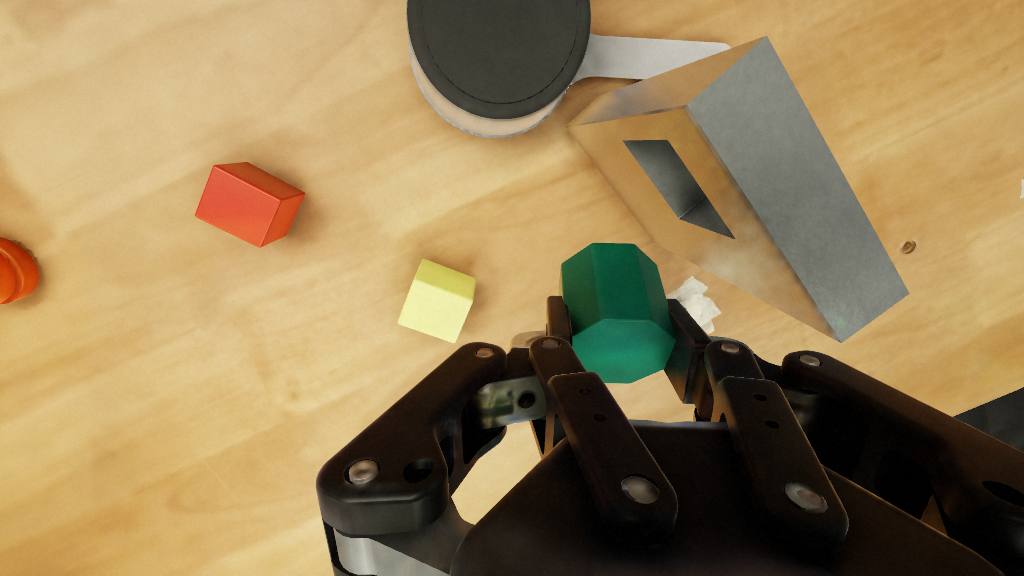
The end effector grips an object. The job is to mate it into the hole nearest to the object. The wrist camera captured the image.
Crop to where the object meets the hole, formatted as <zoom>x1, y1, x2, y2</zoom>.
<zoom>450, 0, 920, 470</zoom>
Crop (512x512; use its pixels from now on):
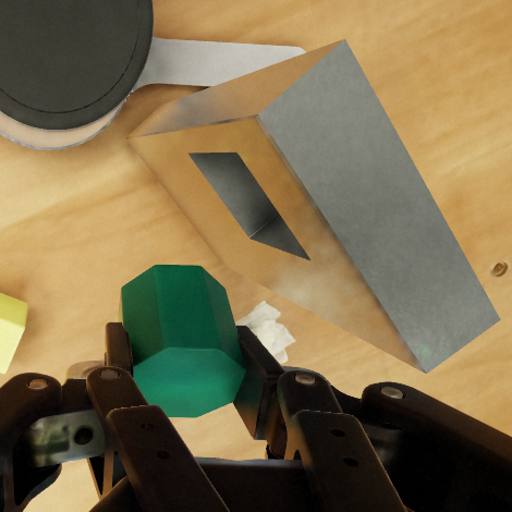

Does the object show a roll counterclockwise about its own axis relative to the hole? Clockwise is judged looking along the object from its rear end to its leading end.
no

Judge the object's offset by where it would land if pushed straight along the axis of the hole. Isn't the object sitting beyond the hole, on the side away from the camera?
No

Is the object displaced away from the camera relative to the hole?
No

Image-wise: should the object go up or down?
Up

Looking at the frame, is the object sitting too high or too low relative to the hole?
Too low

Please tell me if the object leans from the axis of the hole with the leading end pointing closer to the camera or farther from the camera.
closer

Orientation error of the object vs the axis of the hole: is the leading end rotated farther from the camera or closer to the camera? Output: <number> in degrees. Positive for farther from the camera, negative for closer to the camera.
-24

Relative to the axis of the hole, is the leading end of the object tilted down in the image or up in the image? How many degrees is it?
down, 8°

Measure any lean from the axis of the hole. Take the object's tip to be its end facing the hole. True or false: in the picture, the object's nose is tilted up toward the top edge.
False
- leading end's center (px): [223, 315]
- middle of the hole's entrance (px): [244, 202]
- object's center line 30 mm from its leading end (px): [150, 355]
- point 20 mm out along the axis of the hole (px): [196, 242]
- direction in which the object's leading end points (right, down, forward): [0.69, -0.48, -0.54]

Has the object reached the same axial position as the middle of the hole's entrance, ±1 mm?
no
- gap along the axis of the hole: 29 mm
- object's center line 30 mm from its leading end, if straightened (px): [151, 373]
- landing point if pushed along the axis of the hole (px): [298, 255]
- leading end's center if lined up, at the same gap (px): [174, 261]
